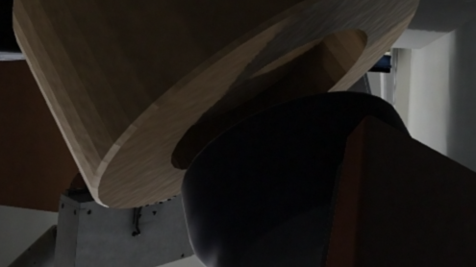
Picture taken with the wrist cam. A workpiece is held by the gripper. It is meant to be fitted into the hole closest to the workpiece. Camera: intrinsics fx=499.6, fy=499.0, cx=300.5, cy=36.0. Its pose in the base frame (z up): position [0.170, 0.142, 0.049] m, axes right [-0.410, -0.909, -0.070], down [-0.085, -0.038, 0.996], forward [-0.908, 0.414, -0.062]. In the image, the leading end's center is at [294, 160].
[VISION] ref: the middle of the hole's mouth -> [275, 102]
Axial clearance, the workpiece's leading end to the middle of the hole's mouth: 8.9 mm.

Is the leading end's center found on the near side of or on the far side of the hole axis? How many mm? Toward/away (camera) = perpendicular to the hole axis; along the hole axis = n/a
0.4 mm to the far side

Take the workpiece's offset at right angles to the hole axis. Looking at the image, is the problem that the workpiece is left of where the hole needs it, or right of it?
It's left of it.

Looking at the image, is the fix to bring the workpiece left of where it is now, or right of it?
The fix is to bring it right.

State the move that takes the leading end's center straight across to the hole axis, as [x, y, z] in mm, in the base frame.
[-0.7, -1.8, -1.6]

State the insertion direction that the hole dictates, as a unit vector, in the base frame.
[0.00, 0.67, -0.74]

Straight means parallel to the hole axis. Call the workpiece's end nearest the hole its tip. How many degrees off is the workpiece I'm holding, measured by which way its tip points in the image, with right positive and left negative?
12°

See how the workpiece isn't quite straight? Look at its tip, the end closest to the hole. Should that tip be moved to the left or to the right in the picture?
Left

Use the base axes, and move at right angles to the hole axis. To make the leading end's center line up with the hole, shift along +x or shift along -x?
-x

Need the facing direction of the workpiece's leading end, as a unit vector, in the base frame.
[-0.38, 0.58, -0.72]

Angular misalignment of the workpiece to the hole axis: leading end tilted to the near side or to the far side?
far side
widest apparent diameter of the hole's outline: 234 px
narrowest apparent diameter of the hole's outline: 59 px
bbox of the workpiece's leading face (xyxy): [180, 88, 398, 218]
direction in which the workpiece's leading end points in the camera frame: [-0.33, -0.71, 0.63]
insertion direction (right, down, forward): [-0.56, -0.76, 0.32]
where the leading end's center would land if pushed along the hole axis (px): [262, 112]
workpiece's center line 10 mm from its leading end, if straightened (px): [332, 219]
